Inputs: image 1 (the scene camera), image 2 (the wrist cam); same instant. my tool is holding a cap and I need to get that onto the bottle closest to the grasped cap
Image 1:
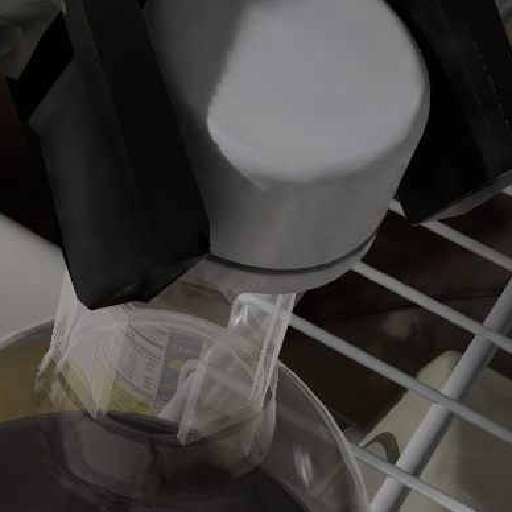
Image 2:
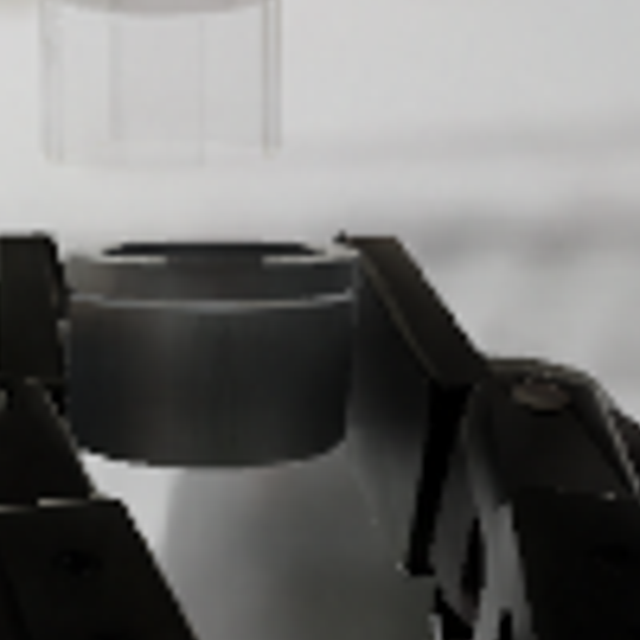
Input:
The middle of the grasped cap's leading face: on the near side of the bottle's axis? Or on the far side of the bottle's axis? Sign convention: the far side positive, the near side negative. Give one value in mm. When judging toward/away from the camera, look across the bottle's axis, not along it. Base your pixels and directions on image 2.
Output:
-1

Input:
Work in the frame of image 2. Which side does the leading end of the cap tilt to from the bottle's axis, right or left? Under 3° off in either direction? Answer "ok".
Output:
ok

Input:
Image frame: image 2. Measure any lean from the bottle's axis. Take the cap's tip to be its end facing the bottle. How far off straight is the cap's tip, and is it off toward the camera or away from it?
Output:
8°, toward the camera

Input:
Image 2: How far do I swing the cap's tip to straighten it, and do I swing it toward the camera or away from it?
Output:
8°, away from the camera
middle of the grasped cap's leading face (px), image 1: [241, 170]
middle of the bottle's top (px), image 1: [189, 251]
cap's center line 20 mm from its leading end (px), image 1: [293, 52]
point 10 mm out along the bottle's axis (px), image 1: [204, 188]
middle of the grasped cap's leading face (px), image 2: [210, 250]
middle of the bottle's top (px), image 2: [161, 157]
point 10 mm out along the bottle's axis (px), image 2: [161, 251]
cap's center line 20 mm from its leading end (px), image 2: [210, 436]
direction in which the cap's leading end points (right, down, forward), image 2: [-0.01, -0.99, -0.12]
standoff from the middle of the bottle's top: 10 mm
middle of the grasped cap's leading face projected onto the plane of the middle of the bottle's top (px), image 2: [210, 156]
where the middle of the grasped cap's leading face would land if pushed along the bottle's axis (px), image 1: [225, 232]

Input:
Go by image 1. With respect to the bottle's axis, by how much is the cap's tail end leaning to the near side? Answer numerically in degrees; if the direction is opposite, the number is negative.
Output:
6

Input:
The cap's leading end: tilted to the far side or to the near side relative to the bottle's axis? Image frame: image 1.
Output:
far side
